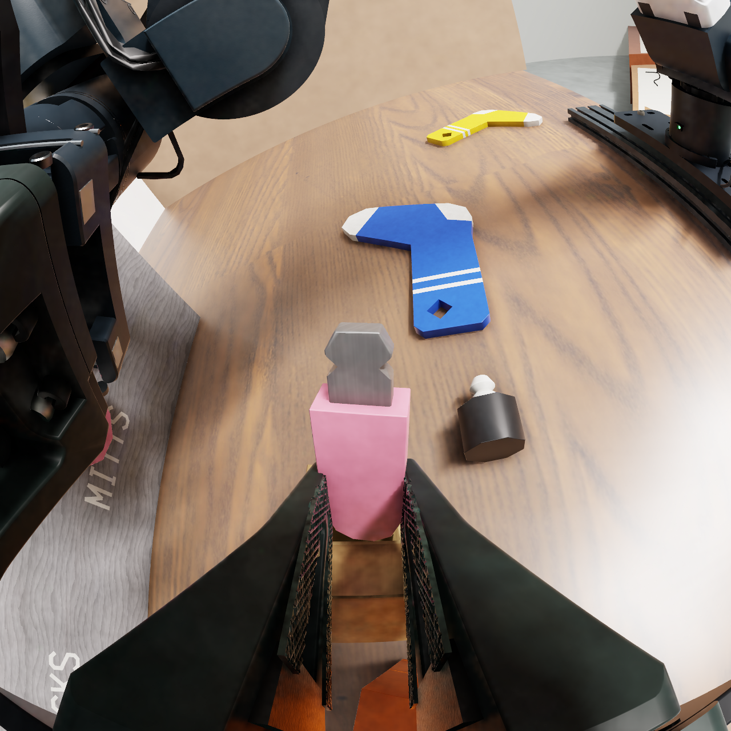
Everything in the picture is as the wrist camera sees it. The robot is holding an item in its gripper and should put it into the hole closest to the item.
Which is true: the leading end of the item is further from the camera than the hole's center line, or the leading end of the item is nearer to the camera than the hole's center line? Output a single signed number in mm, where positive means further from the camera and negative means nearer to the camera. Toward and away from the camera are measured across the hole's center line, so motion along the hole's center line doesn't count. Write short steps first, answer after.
Leading end at (366, 525), hole at (364, 527)
Gap along the axis ≈ 8.5 mm
Pushed straight in, it lands at (365, 543)
Its miss has a component of 16.8 px nearer to the camera
Scale that way ≈ 2.39 px/mm
Offset = 16.8 / 2.39 = 7.0 mm
=> -7.0
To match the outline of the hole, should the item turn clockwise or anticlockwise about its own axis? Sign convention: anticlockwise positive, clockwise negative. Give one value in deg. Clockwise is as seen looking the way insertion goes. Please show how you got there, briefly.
Across its leading end, its midline runs from (348, 523) to (385, 527)
Matched to the hole, that would run from (348, 526) to (385, 524)
So it's rolled about 12° clockwise
=> 12
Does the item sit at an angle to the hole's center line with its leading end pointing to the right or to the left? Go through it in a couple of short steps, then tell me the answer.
Leading end at (366, 525)
50 mm back along its center line: (360, 368)
If it were straight, that would be at (373, 359)
The difference has a component of 12.6 px to the left
At about 4.86 px/mm, that's 12.6 / 4.86 = 2.6 mm
Its back end leans asin(2.6 / 50) = 3° that way, so its leading end points to the right
=> right
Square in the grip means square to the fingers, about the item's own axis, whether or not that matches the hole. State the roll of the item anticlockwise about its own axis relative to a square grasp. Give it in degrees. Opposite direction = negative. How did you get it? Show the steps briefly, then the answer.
Across its leading end, its midline runs from (348, 523) to (385, 527)
Square in the fingers, that would run from (348, 525) to (385, 524)
So it's rolled about 10° clockwise
=> -10
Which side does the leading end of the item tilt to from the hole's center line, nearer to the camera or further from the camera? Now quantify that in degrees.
further, 6°
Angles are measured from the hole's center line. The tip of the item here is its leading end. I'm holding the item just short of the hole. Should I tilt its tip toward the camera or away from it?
Toward the camera.
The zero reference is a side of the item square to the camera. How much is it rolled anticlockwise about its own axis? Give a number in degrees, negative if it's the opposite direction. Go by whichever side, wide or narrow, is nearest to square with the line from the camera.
-11
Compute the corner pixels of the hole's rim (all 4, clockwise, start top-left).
(330, 513), (395, 512), (400, 540), (329, 541)
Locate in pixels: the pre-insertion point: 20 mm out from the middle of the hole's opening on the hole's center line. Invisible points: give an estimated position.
(365, 479)
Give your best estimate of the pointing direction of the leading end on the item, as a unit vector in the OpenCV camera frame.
[0.03, 0.89, 0.46]
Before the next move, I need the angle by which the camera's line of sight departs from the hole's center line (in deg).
43°
